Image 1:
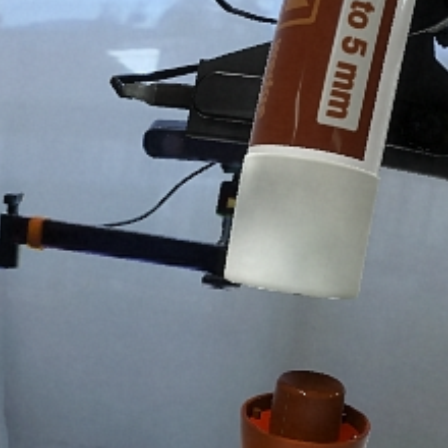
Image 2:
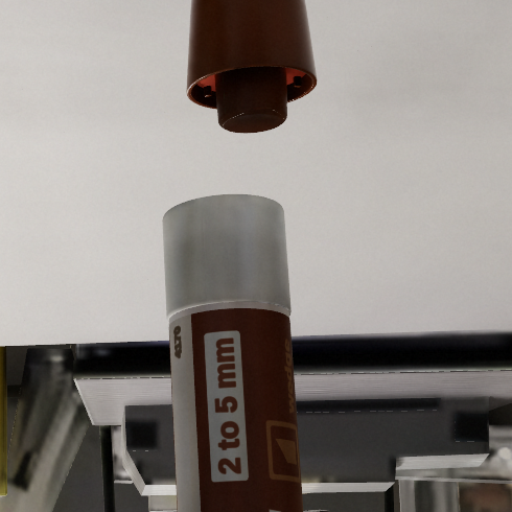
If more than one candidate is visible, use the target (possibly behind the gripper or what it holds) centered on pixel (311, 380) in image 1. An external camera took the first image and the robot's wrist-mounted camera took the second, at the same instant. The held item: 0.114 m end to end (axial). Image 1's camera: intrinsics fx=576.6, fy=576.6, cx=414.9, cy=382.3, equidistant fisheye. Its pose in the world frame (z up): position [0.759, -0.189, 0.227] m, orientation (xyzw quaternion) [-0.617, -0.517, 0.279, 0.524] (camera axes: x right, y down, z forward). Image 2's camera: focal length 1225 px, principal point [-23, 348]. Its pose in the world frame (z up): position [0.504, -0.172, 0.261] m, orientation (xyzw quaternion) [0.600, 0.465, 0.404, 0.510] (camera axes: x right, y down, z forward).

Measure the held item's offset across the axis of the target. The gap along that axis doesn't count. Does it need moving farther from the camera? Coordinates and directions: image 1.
Yes.
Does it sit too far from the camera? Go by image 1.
No.
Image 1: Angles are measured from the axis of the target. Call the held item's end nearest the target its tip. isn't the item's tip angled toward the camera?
yes
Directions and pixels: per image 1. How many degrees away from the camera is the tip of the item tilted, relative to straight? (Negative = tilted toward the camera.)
-5.2°
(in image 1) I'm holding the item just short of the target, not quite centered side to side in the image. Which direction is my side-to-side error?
Leftward.
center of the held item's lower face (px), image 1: [290, 287]
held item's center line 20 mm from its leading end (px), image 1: [318, 137]
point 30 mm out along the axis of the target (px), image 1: [349, 165]
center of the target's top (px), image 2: [252, 123]
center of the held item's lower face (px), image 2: [222, 214]
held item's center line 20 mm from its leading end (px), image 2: [230, 345]
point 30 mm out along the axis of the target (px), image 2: [262, 323]
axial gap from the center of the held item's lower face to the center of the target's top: 13 mm
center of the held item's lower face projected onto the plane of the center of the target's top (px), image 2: [218, 130]
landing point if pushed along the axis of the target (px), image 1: [277, 381]
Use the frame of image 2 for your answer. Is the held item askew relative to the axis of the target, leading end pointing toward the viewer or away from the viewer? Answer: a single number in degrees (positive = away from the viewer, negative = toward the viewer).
5.2
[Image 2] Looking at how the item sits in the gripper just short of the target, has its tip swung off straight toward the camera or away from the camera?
Its tip has swung 5.2° away from the camera.
